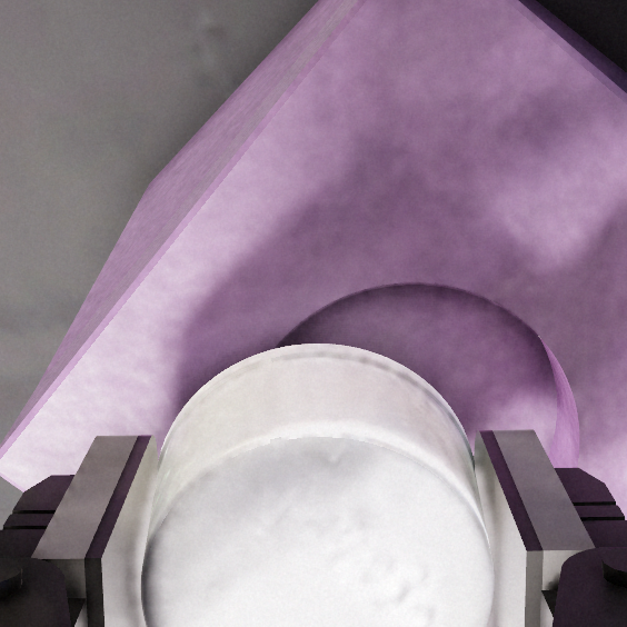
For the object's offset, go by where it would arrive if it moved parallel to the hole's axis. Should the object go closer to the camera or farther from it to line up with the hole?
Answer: Closer
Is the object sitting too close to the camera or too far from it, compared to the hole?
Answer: Too far
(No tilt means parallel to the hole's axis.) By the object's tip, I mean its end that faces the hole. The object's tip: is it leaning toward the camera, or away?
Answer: toward
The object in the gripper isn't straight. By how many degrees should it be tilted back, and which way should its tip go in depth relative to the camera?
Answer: 5.5°, tip away from the camera
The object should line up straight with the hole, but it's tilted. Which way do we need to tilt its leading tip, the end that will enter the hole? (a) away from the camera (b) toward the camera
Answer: a
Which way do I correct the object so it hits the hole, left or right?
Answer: right
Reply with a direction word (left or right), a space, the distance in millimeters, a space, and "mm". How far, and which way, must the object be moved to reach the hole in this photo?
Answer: right 12.7 mm
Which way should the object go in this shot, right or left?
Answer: It should go right.
